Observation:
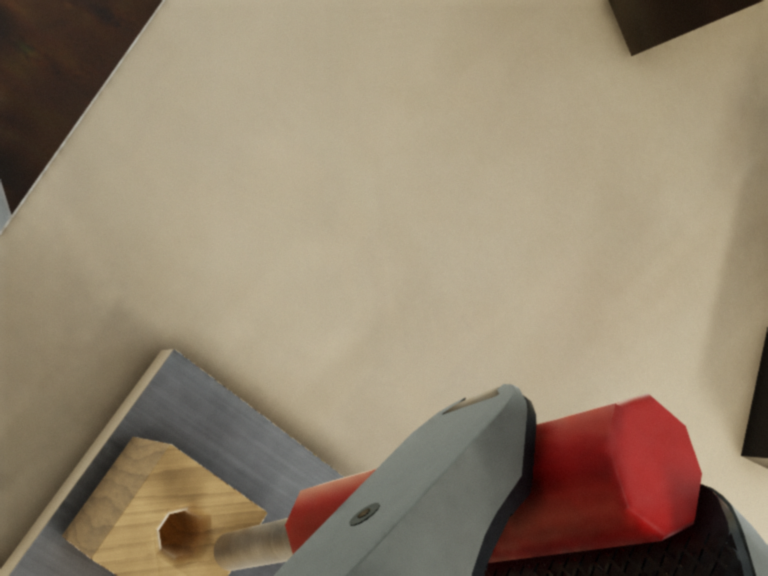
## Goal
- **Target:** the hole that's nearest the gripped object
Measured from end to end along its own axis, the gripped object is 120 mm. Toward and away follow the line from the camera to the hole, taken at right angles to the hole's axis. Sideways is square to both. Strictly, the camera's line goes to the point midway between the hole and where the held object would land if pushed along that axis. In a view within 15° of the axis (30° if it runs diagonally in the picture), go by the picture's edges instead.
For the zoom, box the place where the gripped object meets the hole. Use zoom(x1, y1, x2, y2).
zoom(120, 346, 350, 576)
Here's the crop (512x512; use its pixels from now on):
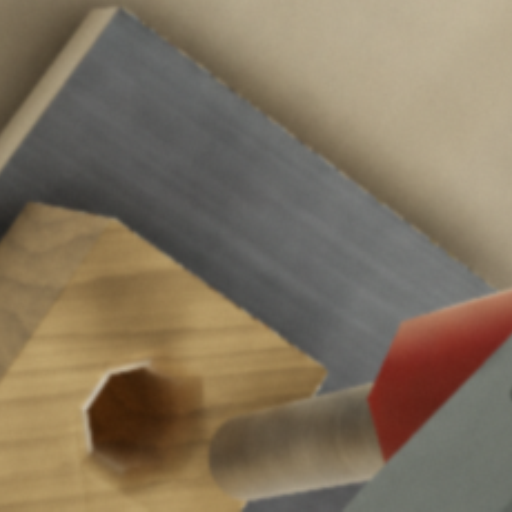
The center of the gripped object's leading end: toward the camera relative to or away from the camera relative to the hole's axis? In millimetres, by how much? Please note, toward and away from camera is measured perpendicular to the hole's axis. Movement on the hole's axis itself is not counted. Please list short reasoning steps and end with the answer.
Leading end at x=243, y=457, hole at x=142, y=420
Gap along the axis ≈ 8.3 mm
Pushed straight in, it lands at x=216, y=444
Its miss has a component of 77.2 px away from the camera
Scale that way ≈ 8.95 px/mm
Offset = 77.2 / 8.95 = 8.6 mm
So: Away, 8.6 mm
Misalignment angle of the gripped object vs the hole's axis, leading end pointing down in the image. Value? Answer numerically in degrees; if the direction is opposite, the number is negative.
16
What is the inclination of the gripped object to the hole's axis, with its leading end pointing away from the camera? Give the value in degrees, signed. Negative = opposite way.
-1
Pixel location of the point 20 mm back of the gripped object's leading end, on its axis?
x=342, y=437
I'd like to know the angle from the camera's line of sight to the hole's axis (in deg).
20 deg
